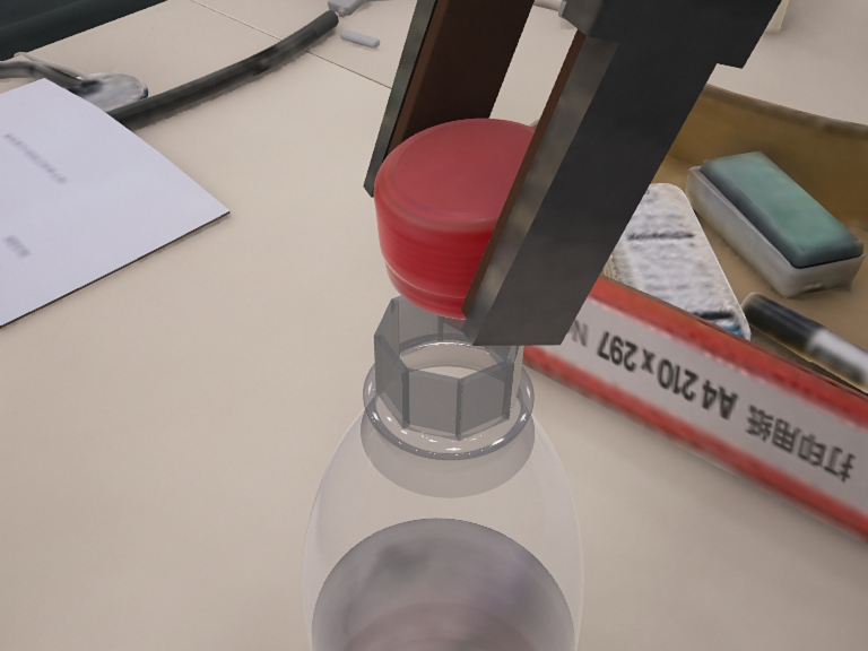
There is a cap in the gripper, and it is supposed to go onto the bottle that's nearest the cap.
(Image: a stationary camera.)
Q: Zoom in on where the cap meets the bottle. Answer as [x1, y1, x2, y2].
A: [240, 50, 660, 470]
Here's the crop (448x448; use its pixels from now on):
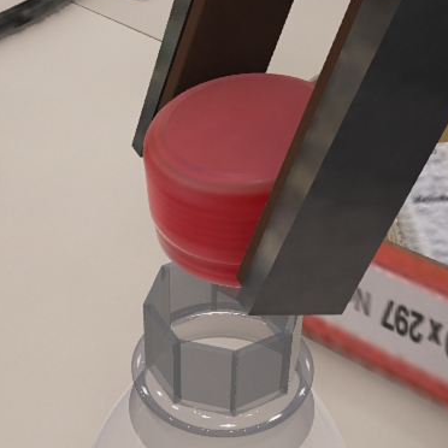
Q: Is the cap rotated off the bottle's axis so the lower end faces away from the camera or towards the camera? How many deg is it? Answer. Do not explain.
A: away, 2°
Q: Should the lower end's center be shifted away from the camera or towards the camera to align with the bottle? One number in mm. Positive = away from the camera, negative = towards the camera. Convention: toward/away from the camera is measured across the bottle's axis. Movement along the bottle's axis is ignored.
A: -2.2
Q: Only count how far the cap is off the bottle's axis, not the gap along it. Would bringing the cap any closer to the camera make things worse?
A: No
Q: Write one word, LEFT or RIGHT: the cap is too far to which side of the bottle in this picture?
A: RIGHT
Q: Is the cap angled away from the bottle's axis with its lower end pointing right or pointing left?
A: right
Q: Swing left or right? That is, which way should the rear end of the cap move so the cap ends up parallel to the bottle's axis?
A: right
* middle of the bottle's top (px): (225, 298)
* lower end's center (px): (256, 219)
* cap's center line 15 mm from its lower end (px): (250, 140)
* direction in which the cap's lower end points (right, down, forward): [0.09, 0.72, 0.69]
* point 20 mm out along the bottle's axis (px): (228, 201)
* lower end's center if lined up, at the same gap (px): (227, 227)
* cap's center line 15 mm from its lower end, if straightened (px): (260, 138)
